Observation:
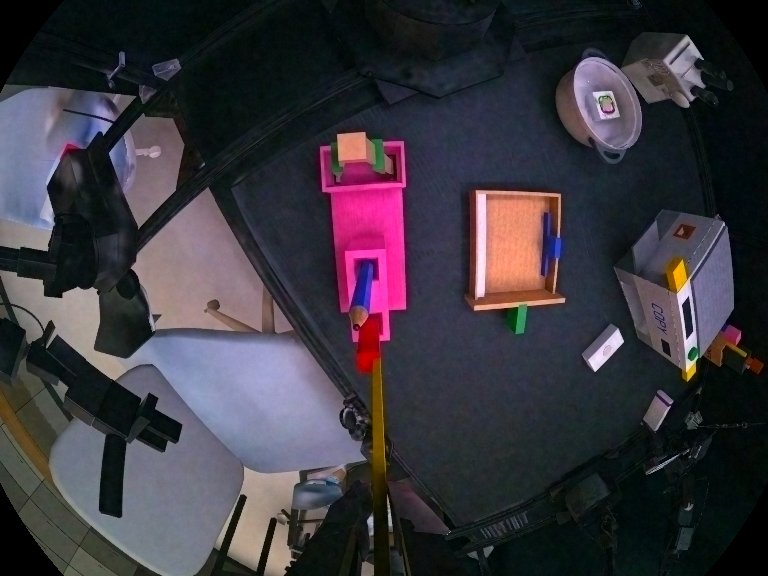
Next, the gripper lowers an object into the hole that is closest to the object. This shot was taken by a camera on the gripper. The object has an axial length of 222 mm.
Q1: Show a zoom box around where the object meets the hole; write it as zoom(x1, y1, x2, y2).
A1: zoom(310, 260, 410, 360)
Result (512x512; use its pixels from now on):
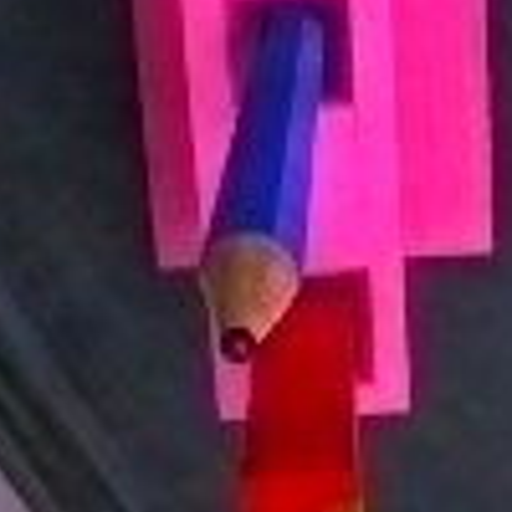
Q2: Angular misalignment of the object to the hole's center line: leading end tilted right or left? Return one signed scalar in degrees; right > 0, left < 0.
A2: -1
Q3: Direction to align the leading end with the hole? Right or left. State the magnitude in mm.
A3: Left, 0.1 mm
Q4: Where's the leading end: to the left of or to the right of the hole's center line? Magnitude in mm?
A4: Right, 0.1 mm
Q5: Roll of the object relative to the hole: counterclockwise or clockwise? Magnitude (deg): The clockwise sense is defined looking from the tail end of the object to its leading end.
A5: Counterclockwise, 1°
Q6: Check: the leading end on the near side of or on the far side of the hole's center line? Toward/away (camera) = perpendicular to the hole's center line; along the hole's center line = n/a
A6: Near side
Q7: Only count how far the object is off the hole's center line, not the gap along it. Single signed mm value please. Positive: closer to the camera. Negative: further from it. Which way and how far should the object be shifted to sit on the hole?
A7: -3.3
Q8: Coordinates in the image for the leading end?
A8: (307, 341)
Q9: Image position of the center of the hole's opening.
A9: (307, 330)
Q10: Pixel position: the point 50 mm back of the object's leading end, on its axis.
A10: (303, 488)
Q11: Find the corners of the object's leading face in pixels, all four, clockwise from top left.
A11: (258, 302), (349, 296), (355, 378), (266, 384)
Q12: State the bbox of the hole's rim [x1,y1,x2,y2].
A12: [239, 269, 373, 389]
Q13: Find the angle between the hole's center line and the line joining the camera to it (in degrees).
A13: 25°
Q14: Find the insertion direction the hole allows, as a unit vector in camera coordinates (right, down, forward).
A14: [-0.01, -0.30, 0.95]
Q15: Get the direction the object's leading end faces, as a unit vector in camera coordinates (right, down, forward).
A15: [-0.03, -0.28, 0.96]
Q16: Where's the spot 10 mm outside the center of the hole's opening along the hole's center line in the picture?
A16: (306, 355)
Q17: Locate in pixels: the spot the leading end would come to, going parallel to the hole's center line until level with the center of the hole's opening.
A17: (309, 313)
